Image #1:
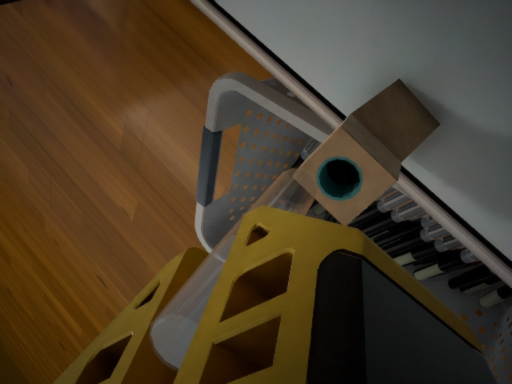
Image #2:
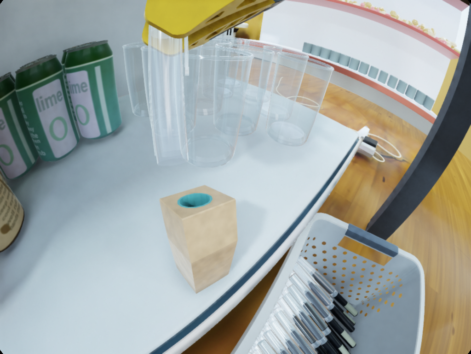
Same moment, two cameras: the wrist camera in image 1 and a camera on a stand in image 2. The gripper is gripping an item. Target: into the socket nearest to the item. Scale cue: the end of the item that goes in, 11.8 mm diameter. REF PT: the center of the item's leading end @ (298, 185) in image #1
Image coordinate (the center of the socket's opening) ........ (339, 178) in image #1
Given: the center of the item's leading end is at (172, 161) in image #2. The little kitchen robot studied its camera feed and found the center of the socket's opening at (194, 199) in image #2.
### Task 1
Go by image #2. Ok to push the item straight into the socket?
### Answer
No. Shift the item 6.3 mm right and 6.7 mm away from the camera. Then slide it straight in.
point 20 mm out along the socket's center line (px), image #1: (327, 201)
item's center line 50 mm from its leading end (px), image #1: (234, 270)
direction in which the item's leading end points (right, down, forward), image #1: [0.32, -0.33, 0.89]
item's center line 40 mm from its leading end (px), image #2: (165, 46)
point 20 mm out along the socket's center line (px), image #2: (189, 150)
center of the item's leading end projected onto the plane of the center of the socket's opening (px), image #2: (180, 209)
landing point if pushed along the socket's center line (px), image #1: (312, 167)
